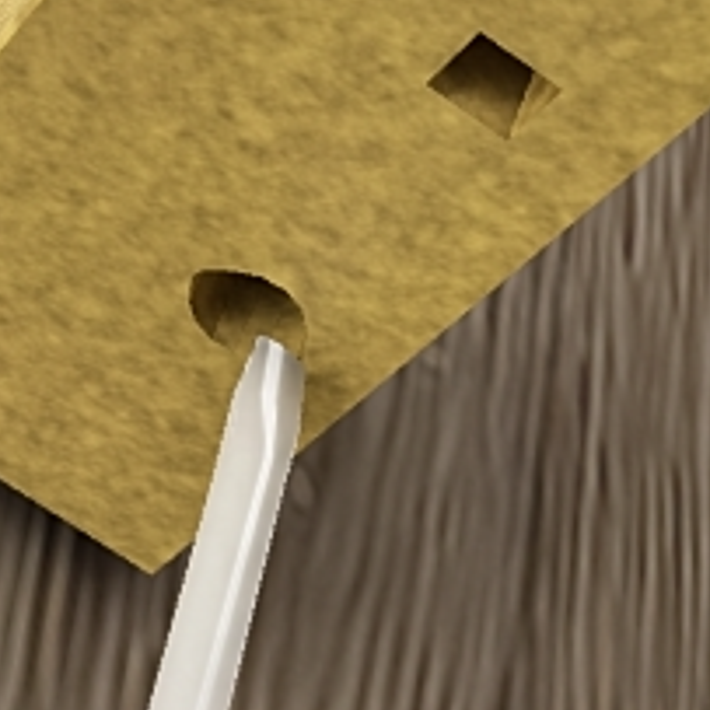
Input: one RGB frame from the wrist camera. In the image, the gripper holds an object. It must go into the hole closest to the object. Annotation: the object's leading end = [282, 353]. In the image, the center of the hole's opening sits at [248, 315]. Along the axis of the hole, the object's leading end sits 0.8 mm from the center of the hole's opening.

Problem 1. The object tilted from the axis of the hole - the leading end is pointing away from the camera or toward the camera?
away

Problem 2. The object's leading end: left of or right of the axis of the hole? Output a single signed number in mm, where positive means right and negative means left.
+3.5
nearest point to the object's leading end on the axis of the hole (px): [244, 322]

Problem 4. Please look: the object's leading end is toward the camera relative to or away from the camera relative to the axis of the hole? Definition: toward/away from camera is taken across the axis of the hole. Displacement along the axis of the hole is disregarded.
away

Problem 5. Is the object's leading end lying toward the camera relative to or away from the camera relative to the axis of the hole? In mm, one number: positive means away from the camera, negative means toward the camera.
+1.5
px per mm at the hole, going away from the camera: 8.3
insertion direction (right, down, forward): [0.29, -0.71, 0.64]
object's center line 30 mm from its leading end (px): [206, 641]

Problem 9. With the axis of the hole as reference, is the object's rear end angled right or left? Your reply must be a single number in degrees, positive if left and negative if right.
-6

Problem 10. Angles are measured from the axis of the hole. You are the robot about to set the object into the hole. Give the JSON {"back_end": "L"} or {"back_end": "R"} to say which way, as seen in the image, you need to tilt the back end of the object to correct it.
{"back_end": "L"}
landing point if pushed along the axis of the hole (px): [285, 345]
